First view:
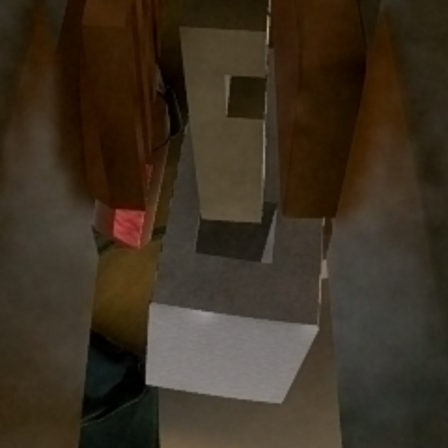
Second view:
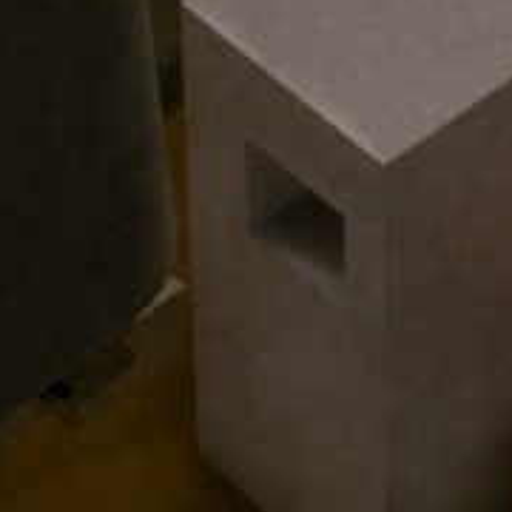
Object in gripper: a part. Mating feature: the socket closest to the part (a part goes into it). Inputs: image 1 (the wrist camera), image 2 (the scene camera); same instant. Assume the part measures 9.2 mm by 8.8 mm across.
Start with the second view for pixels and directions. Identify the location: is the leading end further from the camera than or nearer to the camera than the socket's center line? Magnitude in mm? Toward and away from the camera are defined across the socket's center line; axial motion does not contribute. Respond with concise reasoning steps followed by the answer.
The second view: leading end at [147, 298], socket at [295, 223]
The first view: leading end at [233, 196], socket at [236, 227]
Let g be the gap along the axis, d the offset away from the second view's camera, and s the offset downward in the second view
s ≈ -2.0 mm
In the second view it looks 15.2 mm out along the axis: 0.9 g + 0.44 d = 15.2
In the first view it looks -1.5 mm across the axis (right is positive): 0.5 d - 0.86 s = -1.5
Solving: g = 20.0 mm, d = -6.4 mm
Answer: Nearer, 6.4 mm
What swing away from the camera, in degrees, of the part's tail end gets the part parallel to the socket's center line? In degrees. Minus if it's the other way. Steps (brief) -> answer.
If it were straight, the part would be seen about 66° from end-on
It's seen about 55° from end-on
Its tail end leans 66 - 55 = 11° nearer to the camera, so its leading end points further from the camera
Answer: 11
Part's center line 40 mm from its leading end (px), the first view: [228, 54]
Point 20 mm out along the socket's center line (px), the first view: [249, 166]
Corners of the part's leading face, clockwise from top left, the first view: [207, 170], [264, 174], [261, 222], [201, 218]
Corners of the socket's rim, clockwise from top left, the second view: [245, 135], [344, 216], [345, 311], [247, 231]
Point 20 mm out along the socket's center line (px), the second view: [136, 332]
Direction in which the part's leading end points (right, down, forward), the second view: [0.66, -0.46, 0.60]
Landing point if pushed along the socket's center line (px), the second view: [308, 189]
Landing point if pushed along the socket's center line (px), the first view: [221, 255]
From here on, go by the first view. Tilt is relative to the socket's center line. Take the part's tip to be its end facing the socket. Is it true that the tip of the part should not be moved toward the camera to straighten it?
No
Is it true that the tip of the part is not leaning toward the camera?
Yes
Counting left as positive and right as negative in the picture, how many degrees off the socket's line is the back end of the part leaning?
5°
